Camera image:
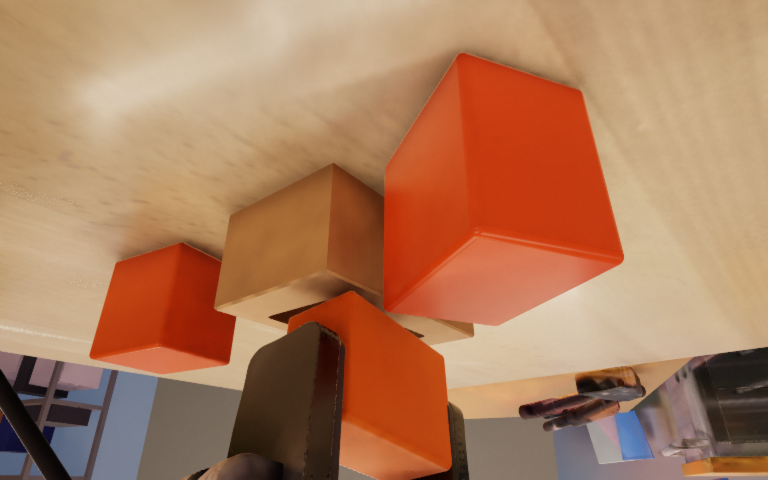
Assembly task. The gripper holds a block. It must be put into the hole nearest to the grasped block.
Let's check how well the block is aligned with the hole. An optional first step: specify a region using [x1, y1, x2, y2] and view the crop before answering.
[140, 40, 580, 480]
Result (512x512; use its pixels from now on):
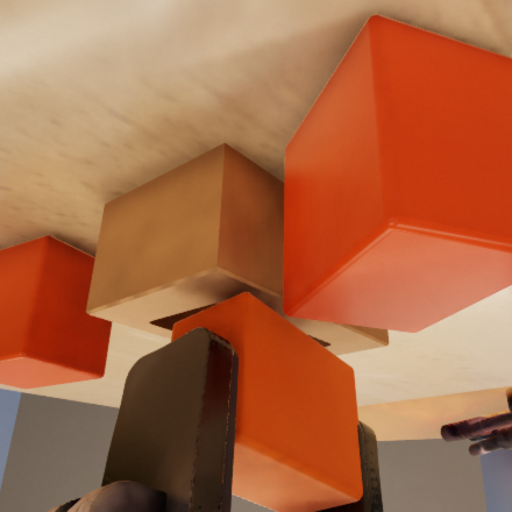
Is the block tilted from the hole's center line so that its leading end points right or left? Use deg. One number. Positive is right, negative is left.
+1
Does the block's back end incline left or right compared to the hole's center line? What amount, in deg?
Left, 1 deg
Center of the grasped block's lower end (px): x=269, y=345
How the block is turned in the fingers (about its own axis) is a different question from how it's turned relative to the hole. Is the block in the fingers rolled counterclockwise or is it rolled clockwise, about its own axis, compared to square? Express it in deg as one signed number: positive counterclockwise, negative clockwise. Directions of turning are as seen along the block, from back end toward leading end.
-1
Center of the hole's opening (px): x=246, y=334
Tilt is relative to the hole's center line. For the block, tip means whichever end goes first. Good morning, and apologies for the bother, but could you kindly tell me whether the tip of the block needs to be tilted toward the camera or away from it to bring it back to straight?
Toward
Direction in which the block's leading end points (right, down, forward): [0.01, -0.74, 0.67]
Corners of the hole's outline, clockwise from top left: x=146, y=322, x=221, y=300, x=334, y=345, x=264, y=359
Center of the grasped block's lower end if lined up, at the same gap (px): x=244, y=366
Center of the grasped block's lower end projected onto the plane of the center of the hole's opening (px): x=270, y=310
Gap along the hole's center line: 7.6 mm
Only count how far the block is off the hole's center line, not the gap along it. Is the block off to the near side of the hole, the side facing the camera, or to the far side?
near
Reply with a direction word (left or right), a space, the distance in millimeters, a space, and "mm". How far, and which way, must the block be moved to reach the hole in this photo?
left 5.3 mm
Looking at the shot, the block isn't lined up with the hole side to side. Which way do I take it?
Left
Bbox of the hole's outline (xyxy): [146, 300, 334, 359]
